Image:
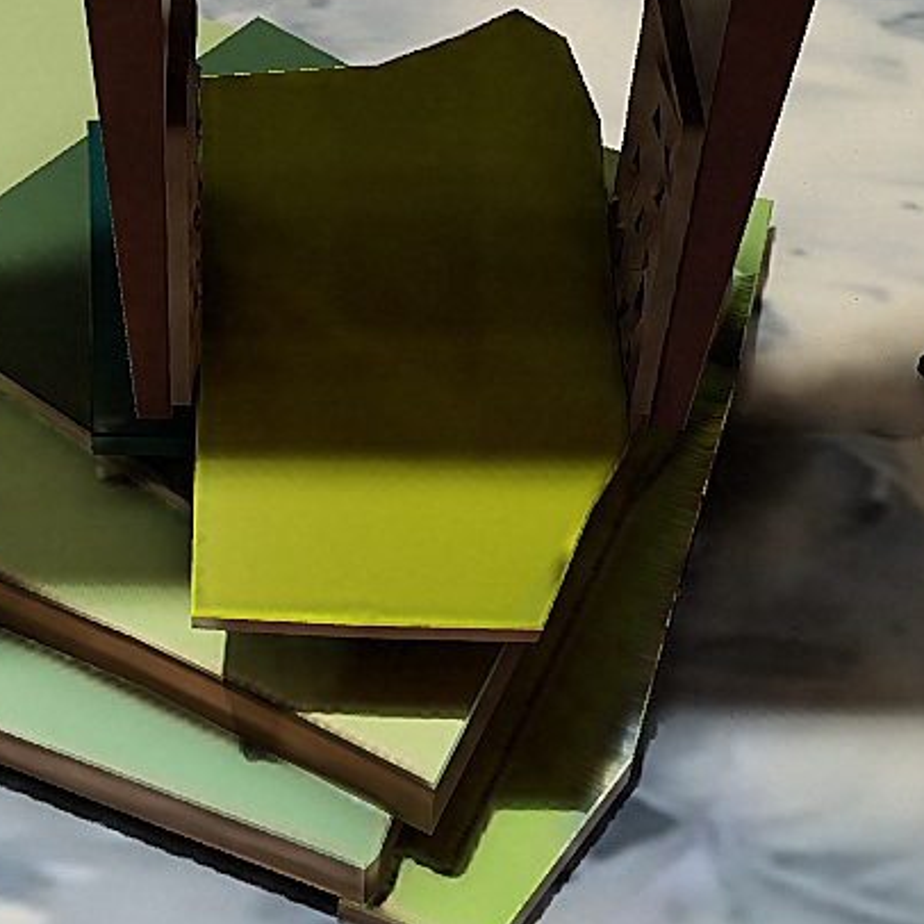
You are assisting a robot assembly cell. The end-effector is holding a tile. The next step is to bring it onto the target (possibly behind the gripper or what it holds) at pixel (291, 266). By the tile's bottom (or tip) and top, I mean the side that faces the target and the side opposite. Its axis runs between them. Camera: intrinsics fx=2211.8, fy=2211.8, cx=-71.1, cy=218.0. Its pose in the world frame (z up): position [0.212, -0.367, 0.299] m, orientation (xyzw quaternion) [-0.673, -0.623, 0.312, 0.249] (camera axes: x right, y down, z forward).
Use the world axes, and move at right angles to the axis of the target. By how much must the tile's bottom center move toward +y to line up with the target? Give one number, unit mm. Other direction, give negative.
-8.0
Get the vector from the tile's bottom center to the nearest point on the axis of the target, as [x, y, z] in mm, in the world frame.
[-24.7, -8.0, 0.0]
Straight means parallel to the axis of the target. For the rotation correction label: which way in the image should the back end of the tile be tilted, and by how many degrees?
Left, 2°
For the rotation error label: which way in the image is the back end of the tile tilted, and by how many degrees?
Right, 2°
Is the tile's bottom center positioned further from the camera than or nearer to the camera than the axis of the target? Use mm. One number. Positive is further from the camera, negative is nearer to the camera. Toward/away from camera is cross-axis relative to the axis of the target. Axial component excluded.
-22.8
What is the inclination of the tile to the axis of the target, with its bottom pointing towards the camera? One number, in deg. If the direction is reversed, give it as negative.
-21
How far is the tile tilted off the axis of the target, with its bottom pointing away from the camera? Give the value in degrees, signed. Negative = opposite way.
21
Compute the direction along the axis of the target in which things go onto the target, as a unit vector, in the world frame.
[0.00, 0.00, -1.00]
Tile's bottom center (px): (402, 315)
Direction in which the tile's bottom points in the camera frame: [0.12, 0.43, 0.89]
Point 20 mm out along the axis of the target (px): (291, 140)
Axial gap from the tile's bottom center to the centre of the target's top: 16.0 mm
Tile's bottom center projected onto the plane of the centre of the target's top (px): (397, 416)
